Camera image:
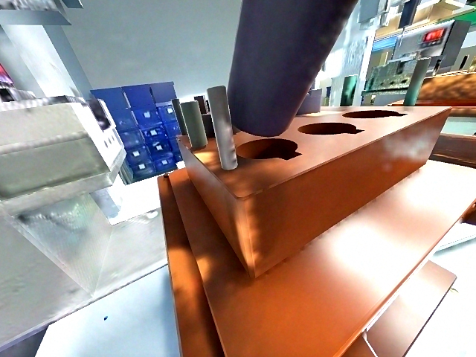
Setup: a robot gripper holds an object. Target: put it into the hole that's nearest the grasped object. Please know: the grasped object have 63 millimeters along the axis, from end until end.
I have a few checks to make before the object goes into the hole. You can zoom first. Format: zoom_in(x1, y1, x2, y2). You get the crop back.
zoom_in(170, 0, 400, 230)
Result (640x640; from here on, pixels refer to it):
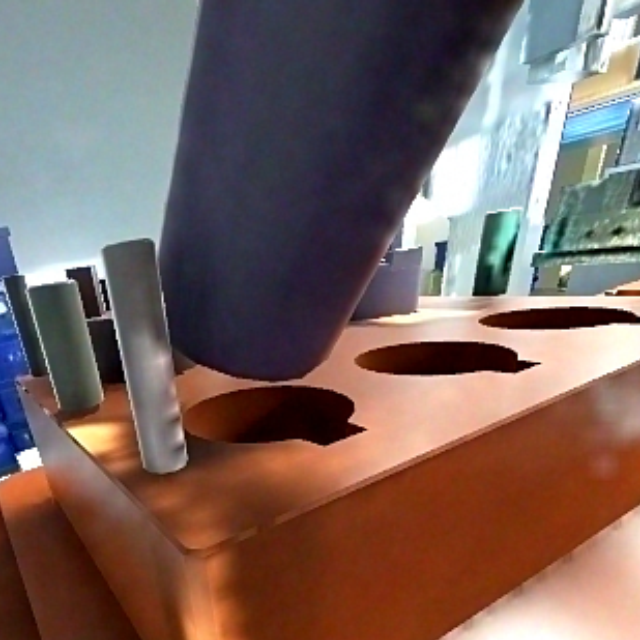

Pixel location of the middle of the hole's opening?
(272, 412)

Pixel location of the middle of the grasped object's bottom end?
(237, 329)

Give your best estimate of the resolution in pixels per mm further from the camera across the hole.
2.0

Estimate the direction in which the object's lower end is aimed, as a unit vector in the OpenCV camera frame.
[-0.23, 0.62, 0.75]

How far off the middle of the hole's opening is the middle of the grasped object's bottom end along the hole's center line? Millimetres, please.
13 mm

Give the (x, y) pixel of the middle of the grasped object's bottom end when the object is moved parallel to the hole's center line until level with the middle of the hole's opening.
(243, 409)

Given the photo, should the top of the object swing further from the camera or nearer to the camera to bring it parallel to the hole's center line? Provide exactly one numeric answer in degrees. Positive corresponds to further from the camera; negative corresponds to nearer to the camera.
20

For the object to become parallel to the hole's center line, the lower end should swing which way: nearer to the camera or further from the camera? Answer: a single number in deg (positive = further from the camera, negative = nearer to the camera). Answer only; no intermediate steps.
-20

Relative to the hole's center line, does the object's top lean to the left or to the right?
Right

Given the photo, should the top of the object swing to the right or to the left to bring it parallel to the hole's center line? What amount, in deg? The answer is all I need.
Left, 23°

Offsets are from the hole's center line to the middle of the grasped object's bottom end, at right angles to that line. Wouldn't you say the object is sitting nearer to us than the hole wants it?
No

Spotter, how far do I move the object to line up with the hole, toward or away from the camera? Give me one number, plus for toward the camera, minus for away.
+3 mm
